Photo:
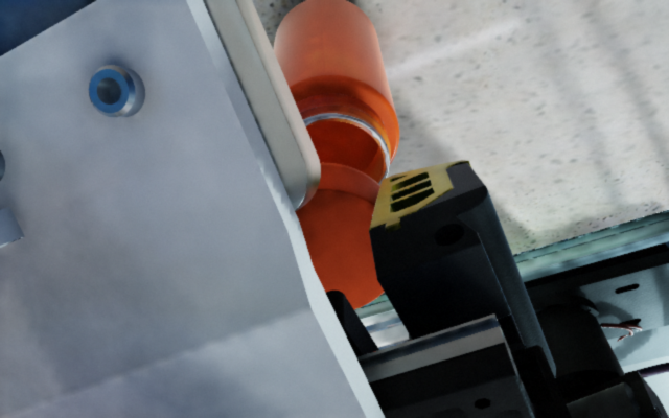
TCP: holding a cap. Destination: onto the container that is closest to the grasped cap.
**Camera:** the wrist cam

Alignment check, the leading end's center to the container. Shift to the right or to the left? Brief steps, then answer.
Leading end at (324, 225), container at (331, 167)
Gap along the axis ≈ 12.7 mm
Pushed straight on, it lands at (324, 203)
Its miss has a component of 8.6 px to the left
Scale that way ≈ 2.78 px/mm
Offset = 8.6 / 2.78 = 3.1 mm
Answer: Right
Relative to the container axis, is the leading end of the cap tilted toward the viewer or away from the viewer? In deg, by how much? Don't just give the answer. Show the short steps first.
If it were straight, the cap would be seen about 41° from end-on
It's seen about 33° from end-on
Its tail end leans 41 - 33 = 8° toward the viewer, so its leading end points away from the viewer
Answer: 8° away
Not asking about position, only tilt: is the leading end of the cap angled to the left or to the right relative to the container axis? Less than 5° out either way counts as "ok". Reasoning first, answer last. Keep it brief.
Leading end at (324, 225)
10 mm back along its center line: (324, 242)
If it were straight, that would be at (325, 245)
The difference has a component of 0.9 px to the left
At about 2.98 px/mm, that's 0.9 / 2.98 = 0.3 mm
Its tail end leans asin(0.3 / 10) = 2° that way, so its leading end points to the right
Answer: ok
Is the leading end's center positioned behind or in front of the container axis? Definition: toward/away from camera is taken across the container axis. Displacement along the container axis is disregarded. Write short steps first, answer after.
Leading end at (324, 225), container at (331, 167)
Gap along the axis ≈ 12.7 mm
Pushed straight on, it lands at (324, 203)
Its miss has a component of 35.8 px away from the viewer
Scale that way ≈ 2.22 px/mm
Offset = 35.8 / 2.22 = 16.1 mm
Answer: Behind
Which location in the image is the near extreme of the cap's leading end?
(322, 162)
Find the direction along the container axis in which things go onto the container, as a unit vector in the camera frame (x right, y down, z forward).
[-0.03, -0.64, 0.77]
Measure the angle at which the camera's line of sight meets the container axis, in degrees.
35
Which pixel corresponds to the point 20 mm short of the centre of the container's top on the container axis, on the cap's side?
(333, 202)
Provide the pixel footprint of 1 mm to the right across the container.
2.9
